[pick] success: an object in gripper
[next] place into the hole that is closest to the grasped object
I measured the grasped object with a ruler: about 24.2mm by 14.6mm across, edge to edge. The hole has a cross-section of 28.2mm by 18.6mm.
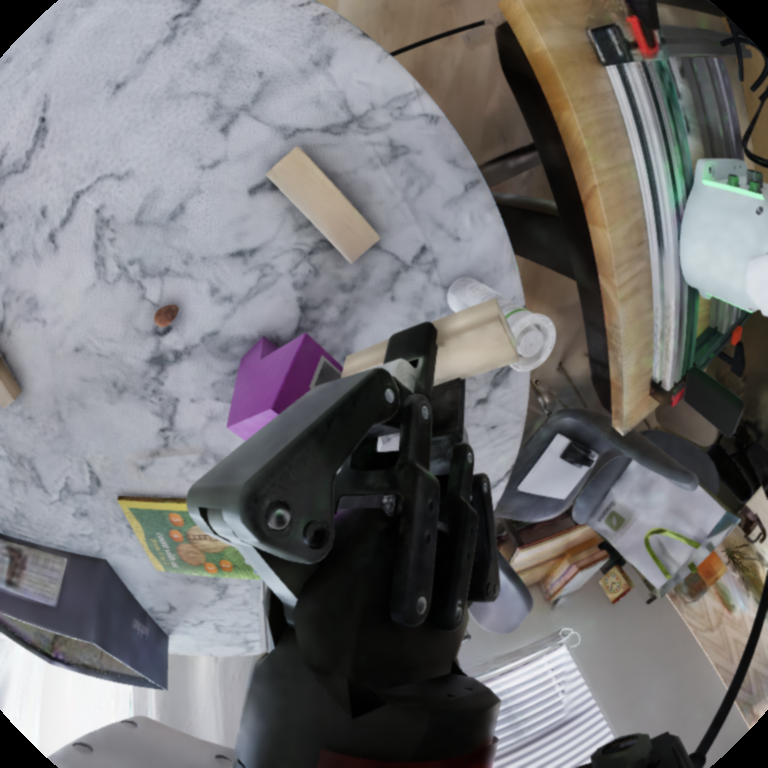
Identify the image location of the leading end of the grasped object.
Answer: x=358, y=382

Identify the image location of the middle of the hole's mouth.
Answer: x=337, y=389

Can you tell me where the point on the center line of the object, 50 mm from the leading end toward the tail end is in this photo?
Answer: x=452, y=349

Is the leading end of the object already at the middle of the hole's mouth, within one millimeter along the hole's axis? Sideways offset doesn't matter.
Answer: No

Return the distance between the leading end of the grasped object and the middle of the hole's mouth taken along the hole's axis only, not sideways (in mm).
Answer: 15.8 mm

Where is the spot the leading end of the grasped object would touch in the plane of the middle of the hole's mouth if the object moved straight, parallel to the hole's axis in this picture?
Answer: x=335, y=391

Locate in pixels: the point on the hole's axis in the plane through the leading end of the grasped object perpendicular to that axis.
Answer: x=360, y=380

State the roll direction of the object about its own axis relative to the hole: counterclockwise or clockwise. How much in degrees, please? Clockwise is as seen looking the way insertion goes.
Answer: Counterclockwise, 2.2°

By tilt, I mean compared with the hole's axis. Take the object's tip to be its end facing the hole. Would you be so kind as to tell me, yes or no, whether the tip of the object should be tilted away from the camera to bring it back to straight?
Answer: Yes

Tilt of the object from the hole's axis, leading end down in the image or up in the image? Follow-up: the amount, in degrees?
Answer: Up, 1.5°

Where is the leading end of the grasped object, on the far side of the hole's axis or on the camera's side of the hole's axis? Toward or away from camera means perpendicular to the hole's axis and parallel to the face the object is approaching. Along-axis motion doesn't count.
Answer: Camera's side

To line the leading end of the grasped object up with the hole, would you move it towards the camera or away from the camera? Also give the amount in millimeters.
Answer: Away, 2.0 mm

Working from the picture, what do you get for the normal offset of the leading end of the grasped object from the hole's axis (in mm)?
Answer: 2.0 mm
